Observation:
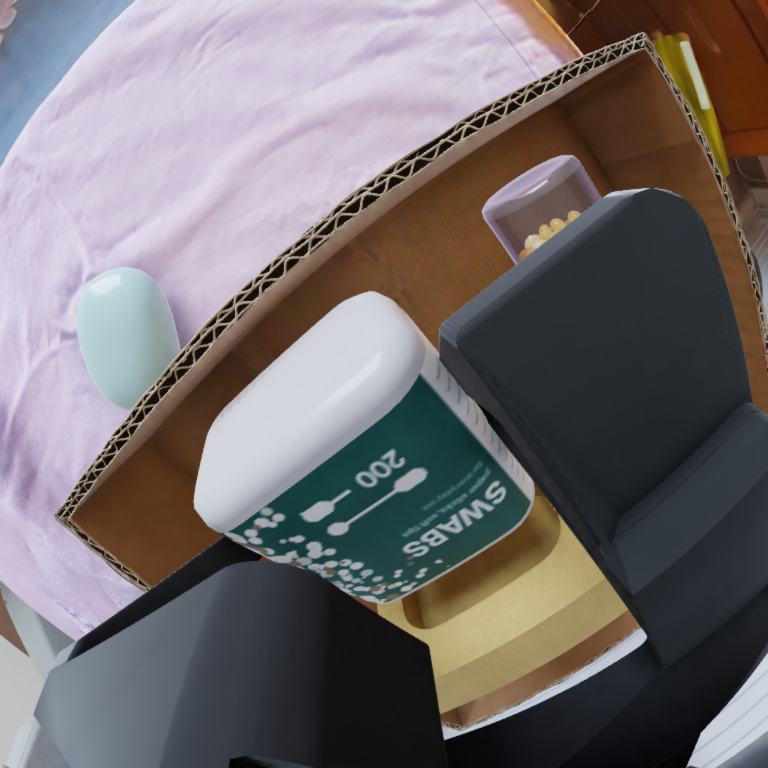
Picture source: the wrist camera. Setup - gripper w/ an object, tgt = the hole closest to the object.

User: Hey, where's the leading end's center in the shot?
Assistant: x=431, y=515
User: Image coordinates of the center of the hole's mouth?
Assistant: x=471, y=552
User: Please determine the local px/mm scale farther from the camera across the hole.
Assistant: 2.0
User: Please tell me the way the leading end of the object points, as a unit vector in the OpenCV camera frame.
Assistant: [0.60, 0.61, 0.52]
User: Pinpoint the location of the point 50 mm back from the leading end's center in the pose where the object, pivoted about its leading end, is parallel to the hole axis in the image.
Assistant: x=313, y=404
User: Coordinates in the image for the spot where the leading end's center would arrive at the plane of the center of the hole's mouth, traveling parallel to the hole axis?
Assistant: x=477, y=555
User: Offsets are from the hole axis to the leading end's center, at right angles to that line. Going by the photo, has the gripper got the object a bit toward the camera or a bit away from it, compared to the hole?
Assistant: A bit toward the camera, 3.3 mm.
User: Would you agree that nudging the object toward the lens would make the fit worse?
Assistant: Yes
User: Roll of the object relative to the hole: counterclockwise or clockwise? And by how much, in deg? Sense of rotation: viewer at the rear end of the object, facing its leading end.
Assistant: Clockwise, 2°
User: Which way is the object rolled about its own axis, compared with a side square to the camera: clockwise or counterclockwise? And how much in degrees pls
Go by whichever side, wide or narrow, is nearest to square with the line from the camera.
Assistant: Clockwise, 25°
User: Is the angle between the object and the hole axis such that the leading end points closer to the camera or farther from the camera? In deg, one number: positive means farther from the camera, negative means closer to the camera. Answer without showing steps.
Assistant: 12
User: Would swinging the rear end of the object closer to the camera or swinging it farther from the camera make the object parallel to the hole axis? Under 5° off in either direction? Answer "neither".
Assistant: Farther
